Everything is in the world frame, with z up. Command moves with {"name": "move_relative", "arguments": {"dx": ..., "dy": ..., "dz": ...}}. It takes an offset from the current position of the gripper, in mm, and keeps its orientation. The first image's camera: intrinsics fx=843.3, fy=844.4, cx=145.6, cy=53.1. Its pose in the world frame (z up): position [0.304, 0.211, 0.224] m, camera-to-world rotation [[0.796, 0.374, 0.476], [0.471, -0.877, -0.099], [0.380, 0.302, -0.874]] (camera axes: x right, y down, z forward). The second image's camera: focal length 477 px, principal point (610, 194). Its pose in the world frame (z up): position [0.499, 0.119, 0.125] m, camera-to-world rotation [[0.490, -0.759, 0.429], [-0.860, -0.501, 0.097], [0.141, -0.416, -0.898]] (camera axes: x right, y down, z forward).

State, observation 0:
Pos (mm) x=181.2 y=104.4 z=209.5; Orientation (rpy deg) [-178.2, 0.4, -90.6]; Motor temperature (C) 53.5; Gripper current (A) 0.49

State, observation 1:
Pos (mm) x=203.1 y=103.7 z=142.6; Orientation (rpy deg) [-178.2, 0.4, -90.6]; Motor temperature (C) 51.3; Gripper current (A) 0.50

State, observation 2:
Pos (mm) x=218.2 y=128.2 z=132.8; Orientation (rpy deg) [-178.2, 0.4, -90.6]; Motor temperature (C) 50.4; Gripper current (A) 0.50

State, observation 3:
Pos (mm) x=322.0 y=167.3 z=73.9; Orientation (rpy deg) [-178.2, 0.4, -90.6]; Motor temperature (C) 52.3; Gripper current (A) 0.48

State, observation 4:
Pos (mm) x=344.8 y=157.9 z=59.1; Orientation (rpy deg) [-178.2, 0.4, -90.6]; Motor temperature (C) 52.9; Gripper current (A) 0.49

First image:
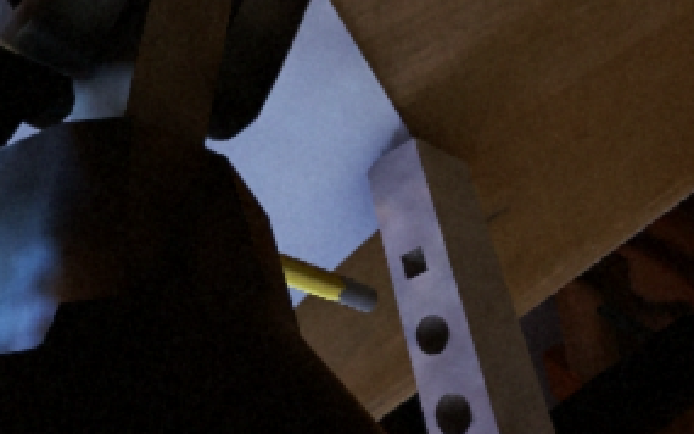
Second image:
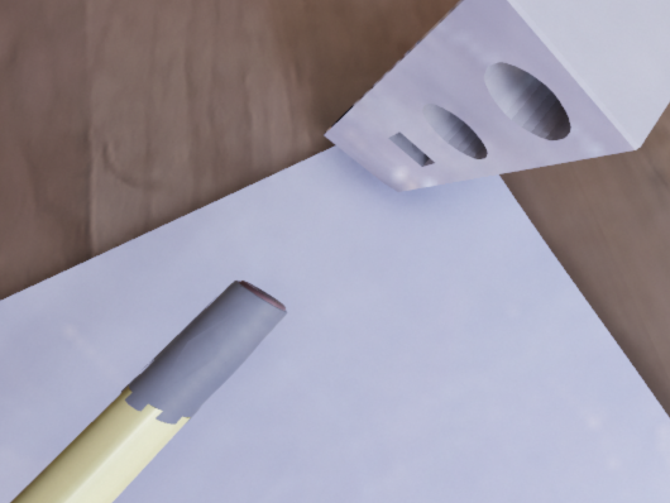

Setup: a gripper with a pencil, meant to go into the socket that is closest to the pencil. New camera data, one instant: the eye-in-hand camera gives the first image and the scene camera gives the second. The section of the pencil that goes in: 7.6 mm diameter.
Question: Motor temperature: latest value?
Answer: 52.9 C
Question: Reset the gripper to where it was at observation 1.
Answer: {"name": "move_relative", "arguments": {"dx": -141.7, "dy": -54.2, "dz": 83.5}}
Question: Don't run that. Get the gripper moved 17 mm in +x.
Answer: {"name": "move_relative", "arguments": {"dx": 17.0, "dy": 0.0, "dz": 0.0}}
